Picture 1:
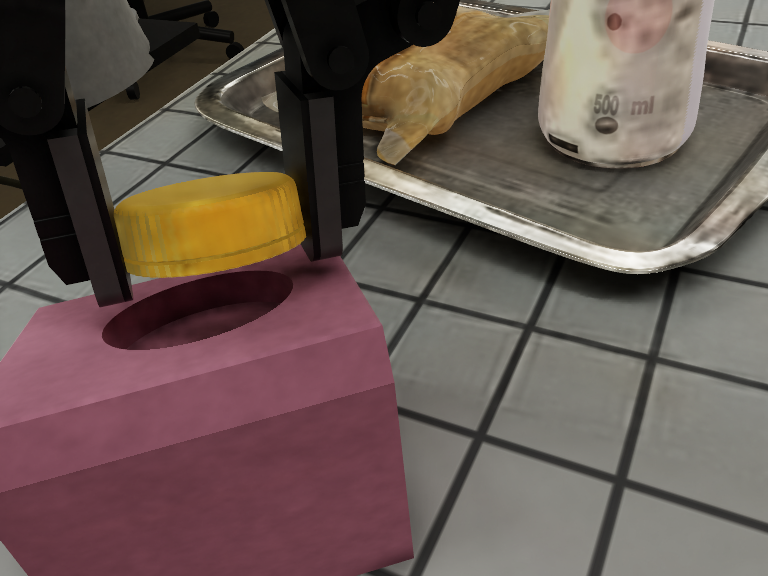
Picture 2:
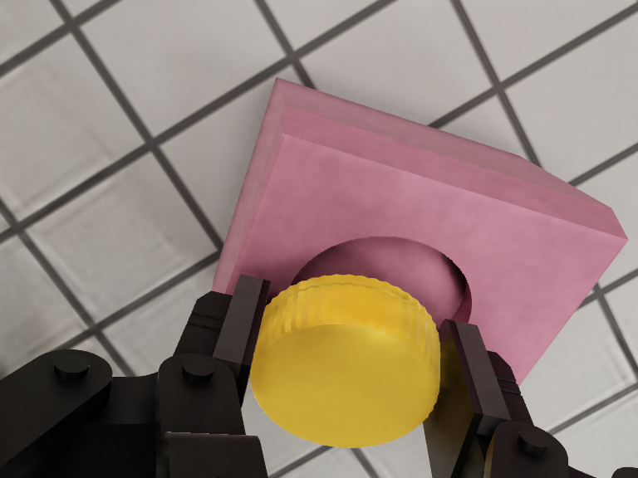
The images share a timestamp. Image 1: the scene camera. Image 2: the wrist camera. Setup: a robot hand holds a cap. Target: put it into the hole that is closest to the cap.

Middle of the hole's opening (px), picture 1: (199, 305)
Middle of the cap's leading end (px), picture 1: (217, 249)
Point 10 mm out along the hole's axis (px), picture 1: (186, 264)
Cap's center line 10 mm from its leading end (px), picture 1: (208, 205)
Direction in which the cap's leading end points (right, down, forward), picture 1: [0.13, 0.94, 0.30]
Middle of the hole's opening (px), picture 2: (378, 310)
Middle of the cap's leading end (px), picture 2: (346, 343)
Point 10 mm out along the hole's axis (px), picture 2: (380, 341)
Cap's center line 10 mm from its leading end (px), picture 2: (344, 378)
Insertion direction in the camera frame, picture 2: [0.01, -0.60, 0.80]
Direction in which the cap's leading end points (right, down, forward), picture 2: [0.08, -0.61, 0.79]
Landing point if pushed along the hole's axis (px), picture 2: (345, 309)
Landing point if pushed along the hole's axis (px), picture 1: (230, 295)
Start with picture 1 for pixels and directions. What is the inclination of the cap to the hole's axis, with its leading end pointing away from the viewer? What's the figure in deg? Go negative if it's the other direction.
-1
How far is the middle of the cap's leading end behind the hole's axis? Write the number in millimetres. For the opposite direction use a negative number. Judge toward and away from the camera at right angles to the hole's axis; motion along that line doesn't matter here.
1.6
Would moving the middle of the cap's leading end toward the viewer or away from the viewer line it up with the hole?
Toward
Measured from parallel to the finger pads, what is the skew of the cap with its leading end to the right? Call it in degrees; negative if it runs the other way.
0
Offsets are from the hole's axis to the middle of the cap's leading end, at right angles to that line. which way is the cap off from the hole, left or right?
right
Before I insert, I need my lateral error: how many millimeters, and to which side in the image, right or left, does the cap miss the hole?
7.2 mm, right
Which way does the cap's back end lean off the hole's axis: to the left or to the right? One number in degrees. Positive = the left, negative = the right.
-4
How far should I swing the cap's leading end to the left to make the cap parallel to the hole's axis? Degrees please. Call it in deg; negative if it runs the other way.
-4
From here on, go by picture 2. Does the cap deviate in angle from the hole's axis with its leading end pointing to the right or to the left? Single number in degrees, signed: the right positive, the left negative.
4
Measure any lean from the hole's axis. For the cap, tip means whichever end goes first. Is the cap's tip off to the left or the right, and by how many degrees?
The right, 4°
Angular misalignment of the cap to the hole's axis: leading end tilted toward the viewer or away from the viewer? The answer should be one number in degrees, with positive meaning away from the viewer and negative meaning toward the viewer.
0
